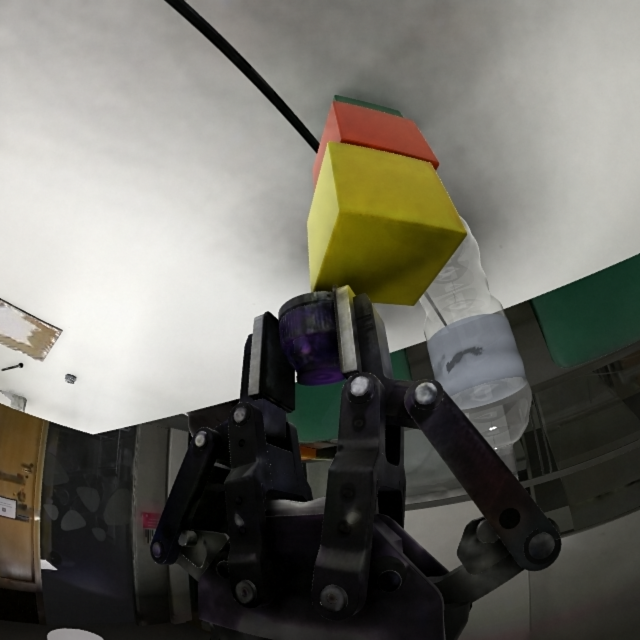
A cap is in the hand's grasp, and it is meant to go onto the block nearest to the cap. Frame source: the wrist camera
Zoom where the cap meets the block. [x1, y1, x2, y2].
[120, 90, 510, 480]
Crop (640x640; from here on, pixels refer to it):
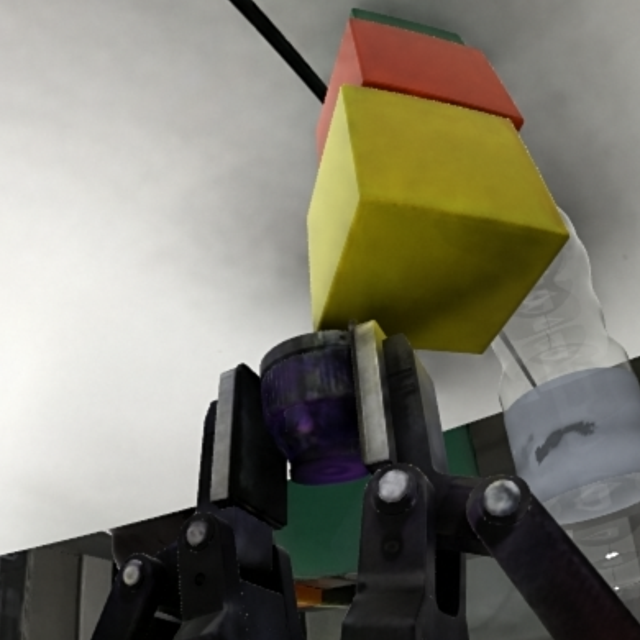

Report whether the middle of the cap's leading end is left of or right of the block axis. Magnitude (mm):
left, 30.3 mm

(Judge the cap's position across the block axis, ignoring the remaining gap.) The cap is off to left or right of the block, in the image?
Left

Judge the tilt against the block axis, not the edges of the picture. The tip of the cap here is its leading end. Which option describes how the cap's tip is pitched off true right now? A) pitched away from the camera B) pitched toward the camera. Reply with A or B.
B

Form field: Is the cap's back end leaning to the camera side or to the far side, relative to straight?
The back end leans 4° to the far side.

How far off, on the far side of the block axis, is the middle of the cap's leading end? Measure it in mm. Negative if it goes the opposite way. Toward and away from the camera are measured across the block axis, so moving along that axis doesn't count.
15.5

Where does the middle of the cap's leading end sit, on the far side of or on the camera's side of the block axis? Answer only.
far side

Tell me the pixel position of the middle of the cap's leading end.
(321, 363)

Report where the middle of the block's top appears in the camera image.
(435, 292)

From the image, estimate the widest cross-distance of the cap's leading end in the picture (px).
125 px

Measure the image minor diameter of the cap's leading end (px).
60 px

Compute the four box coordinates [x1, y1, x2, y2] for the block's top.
[312, 197, 573, 356]

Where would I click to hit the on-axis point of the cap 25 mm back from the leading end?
(332, 455)

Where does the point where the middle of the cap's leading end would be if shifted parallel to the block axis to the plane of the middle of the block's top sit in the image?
(320, 345)

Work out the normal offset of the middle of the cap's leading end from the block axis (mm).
34.0 mm
